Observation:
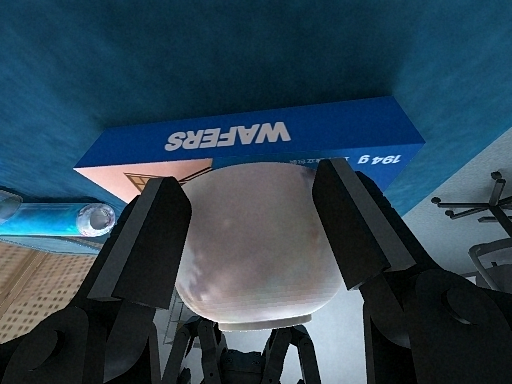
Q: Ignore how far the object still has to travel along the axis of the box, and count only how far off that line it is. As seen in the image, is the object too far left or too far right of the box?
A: Too far right
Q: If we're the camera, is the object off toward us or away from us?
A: toward us
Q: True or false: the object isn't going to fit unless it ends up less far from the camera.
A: False
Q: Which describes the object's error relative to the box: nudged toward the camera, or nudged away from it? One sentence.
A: It's nudged toward the camera.
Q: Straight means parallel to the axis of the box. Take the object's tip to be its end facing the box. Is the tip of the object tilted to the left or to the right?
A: The tip is tilted to the left.
